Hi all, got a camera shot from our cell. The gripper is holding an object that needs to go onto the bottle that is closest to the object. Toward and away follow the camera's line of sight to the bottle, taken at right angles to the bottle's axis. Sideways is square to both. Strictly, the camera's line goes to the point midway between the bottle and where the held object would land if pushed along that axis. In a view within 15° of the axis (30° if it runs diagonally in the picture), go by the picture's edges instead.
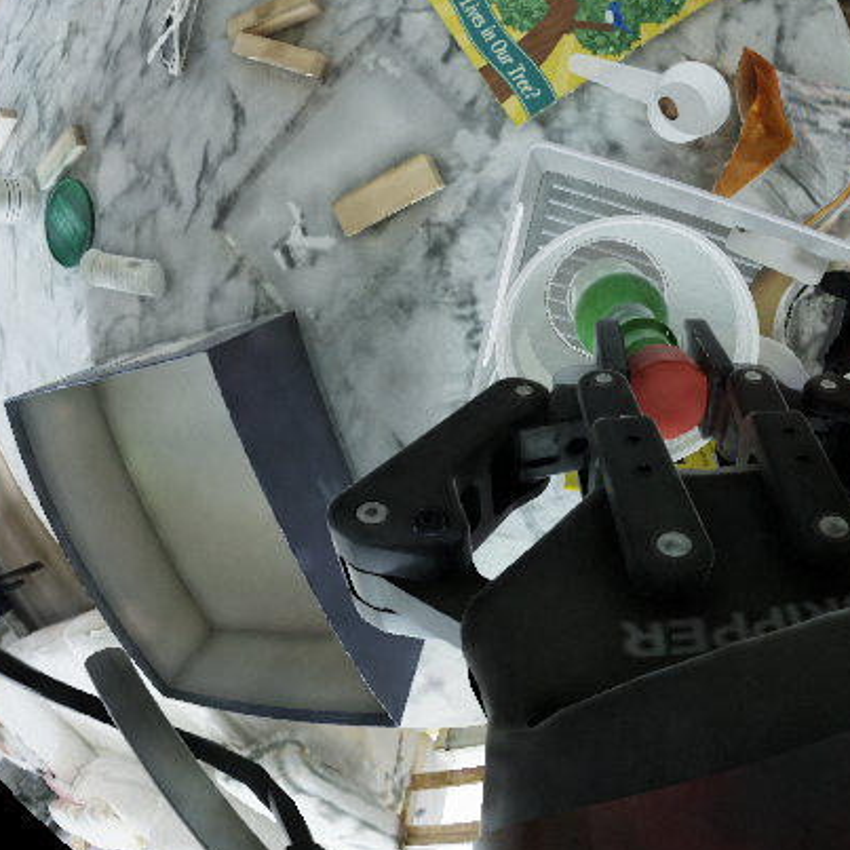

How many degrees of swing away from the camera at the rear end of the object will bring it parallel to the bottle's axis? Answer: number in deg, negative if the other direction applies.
-3
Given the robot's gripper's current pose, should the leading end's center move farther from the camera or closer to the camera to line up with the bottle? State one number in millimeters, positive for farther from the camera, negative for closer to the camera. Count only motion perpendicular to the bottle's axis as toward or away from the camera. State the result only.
+5.1
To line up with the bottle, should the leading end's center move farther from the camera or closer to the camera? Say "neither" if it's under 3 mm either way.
farther
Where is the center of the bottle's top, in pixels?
[648, 365]
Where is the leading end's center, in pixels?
[657, 382]
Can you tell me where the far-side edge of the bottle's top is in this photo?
[661, 390]
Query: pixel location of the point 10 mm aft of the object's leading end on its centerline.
[664, 395]
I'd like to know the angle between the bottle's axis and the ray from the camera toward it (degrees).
19°
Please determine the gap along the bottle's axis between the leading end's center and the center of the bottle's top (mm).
32.0 mm
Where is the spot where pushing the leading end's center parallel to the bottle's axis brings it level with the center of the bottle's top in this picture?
[642, 353]
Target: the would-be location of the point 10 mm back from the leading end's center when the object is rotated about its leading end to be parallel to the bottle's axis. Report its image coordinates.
[663, 394]
